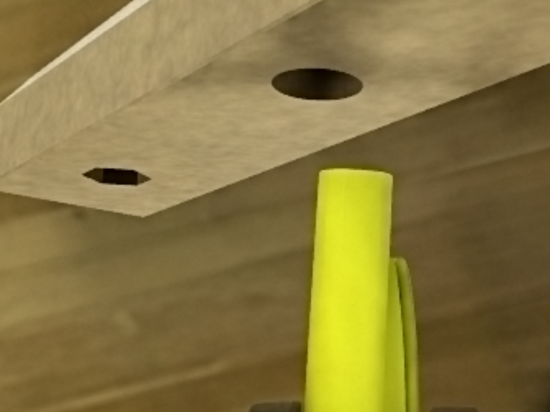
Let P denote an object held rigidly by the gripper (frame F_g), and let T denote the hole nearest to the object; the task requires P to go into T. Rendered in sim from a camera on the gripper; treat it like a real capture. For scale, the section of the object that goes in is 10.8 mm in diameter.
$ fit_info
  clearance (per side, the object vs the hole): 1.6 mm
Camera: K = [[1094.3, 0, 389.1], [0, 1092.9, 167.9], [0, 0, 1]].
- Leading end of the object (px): [355, 172]
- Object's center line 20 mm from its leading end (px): [349, 311]
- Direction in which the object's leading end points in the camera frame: [0.04, -0.99, 0.11]
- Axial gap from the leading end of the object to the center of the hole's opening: 0.0150 m
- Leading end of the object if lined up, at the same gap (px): [313, 179]
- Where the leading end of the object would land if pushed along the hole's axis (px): [358, 76]

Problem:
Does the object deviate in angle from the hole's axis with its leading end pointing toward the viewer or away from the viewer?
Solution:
Toward

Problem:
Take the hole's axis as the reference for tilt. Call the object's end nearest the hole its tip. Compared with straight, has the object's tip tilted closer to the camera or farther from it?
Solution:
Closer to the camera.

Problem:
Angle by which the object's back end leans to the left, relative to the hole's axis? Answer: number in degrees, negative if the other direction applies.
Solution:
0.6

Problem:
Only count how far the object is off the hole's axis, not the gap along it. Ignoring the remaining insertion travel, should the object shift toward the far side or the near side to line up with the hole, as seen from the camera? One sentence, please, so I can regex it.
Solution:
It should shift toward the far side.

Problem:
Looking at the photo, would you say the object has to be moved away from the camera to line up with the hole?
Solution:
Yes
